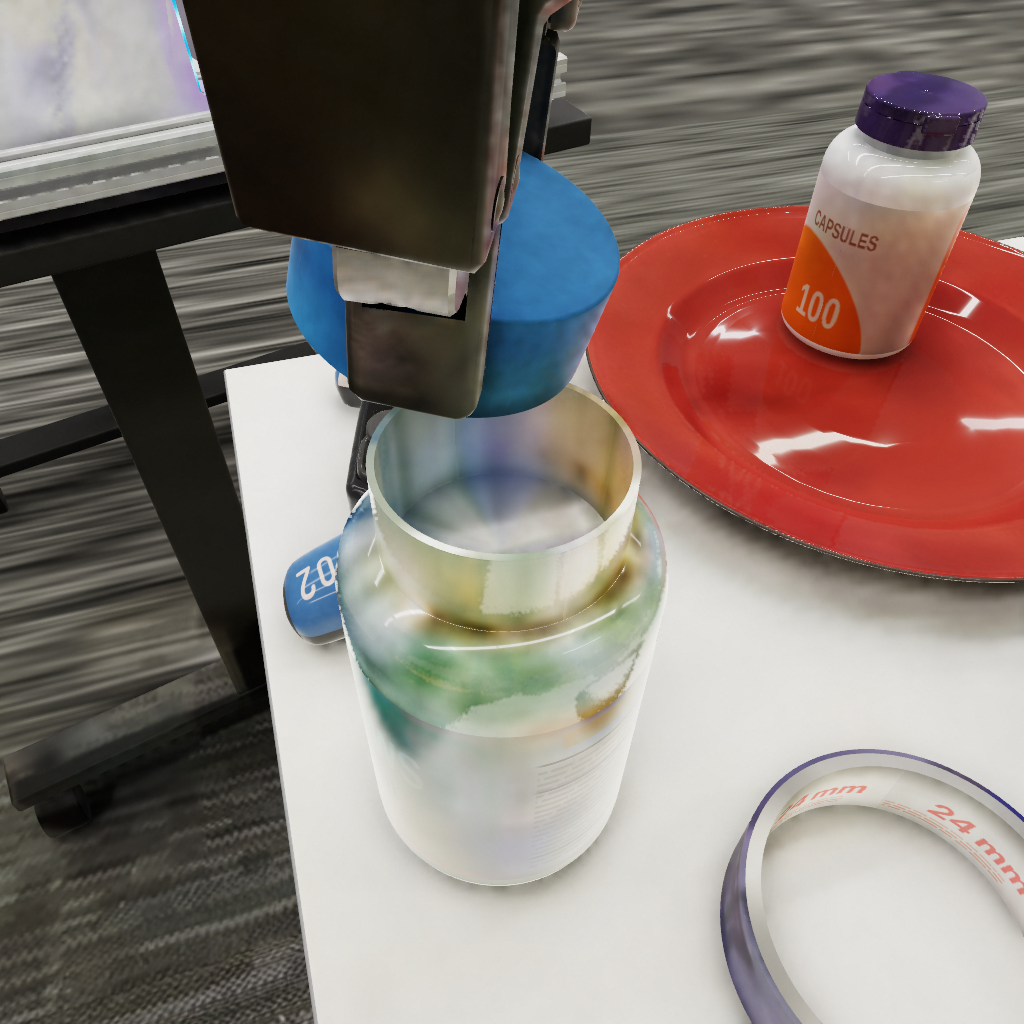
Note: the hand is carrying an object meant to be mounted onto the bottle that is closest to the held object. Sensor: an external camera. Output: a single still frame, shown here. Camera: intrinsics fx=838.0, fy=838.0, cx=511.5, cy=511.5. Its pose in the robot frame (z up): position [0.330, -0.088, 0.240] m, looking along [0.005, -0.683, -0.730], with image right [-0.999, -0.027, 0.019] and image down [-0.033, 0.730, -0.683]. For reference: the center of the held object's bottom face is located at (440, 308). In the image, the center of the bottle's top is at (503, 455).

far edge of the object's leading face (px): (444, 223)
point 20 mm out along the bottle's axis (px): (505, 370)
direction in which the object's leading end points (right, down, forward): [-0.29, 0.60, 0.75]
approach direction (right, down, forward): [-0.02, 0.68, 0.73]
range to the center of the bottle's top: 16.0 cm
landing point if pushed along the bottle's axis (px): (443, 367)
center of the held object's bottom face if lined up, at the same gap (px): (504, 395)
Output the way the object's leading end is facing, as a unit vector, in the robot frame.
[0.27, -0.06, -0.96]
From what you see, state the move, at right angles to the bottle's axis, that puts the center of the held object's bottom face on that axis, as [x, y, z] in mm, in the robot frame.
[-13.7, 26.4, 0.0]
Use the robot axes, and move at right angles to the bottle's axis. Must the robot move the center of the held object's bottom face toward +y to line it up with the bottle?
yes
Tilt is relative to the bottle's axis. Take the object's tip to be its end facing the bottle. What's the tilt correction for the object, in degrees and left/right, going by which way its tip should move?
15° right
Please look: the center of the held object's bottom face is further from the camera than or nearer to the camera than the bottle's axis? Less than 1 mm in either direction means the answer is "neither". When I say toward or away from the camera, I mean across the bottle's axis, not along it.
further
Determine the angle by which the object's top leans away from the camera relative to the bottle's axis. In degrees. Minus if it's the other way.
-5
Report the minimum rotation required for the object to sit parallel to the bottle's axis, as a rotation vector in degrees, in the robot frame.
[4, 16, 0]
